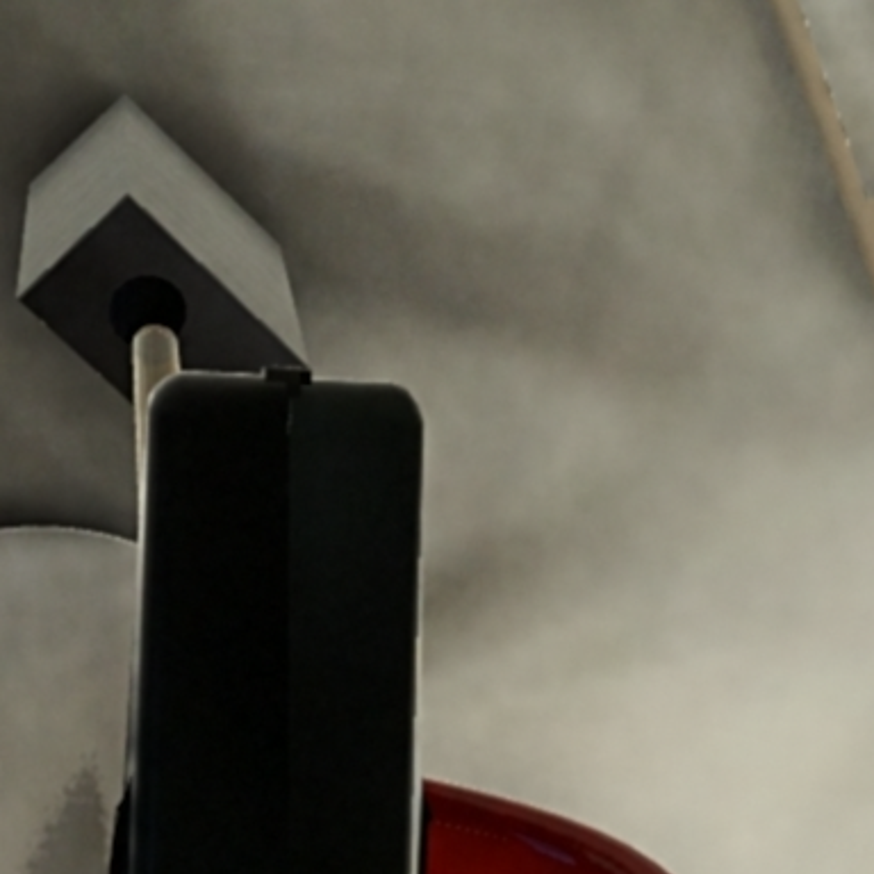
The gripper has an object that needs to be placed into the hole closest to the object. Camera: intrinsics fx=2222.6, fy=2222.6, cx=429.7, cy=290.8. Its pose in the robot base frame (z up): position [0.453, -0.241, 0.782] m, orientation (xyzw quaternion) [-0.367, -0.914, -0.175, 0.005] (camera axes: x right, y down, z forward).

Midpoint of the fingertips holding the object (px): (287,453)
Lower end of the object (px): (154,342)
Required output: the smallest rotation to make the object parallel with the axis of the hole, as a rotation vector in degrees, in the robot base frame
[1, 0, 0]
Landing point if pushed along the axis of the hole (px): (153,327)
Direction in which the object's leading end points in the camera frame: [-0.14, -0.33, 0.94]
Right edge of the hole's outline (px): (187,309)
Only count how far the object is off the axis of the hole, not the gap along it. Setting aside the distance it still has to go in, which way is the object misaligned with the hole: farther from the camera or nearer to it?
Farther
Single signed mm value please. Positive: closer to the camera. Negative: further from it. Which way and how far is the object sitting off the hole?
-1.9
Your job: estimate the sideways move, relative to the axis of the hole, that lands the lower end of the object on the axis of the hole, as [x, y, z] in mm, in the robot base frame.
[-0.8, -1.8, 0.0]
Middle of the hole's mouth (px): (147,312)
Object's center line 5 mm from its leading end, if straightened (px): (155,358)
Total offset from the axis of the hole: 2.0 mm
